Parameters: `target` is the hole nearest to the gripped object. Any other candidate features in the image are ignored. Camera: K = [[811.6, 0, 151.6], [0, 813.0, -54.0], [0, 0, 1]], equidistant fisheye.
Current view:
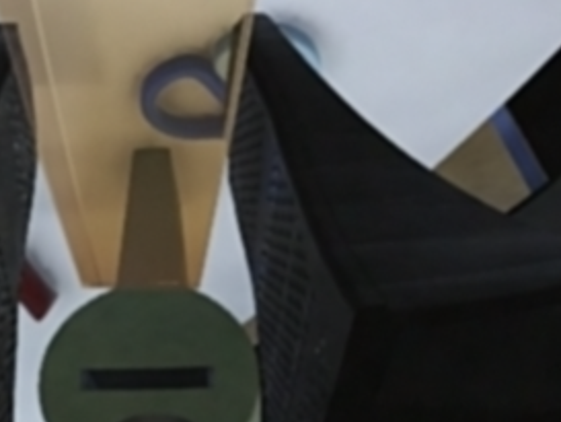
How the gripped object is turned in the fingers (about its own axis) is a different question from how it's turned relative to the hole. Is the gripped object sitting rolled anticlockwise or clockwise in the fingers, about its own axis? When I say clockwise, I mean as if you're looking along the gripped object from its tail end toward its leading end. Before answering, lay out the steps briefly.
Across its leading end, its midline runs from [82, 285] to [199, 286]
Square in the fingers, that would run from [81, 287] to [199, 284]
So it's rolled about 2° clockwise
Final answer: clockwise
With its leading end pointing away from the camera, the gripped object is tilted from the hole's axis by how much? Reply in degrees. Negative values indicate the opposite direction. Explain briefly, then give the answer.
Leading end at [140, 286]
50 mm back along its center line: [136, 221]
If it were straight, that would be at [106, 179]
The difference has a component of 46.4 px nearer to the camera
At about 4.43 px/mm, that's 46.4 / 4.43 = 10.5 mm
Its tail end leans asin(10.5 / 50) = 12° that way, so its leading end points further from the camera
Final answer: 12
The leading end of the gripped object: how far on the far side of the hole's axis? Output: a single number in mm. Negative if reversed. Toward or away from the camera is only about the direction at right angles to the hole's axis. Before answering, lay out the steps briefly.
Leading end at [140, 286], hole at [146, 379]
Gap along the axis ≈ 30.4 mm
Pushed straight in, it lands at [155, 330]
Its miss has a component of 42.6 px further from the camera
Scale that way ≈ 3.35 px/mm
Offset = 42.6 / 3.35 = 12.7 mm
Final answer: 12.7
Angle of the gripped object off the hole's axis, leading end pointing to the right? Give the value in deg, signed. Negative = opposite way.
-3
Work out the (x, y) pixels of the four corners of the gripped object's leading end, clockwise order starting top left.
[82, 281], [199, 282], [199, 289], [81, 288]
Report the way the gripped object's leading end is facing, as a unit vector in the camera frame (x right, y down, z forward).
[0.00, 0.62, 0.79]
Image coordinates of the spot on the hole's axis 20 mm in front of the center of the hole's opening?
[136, 354]
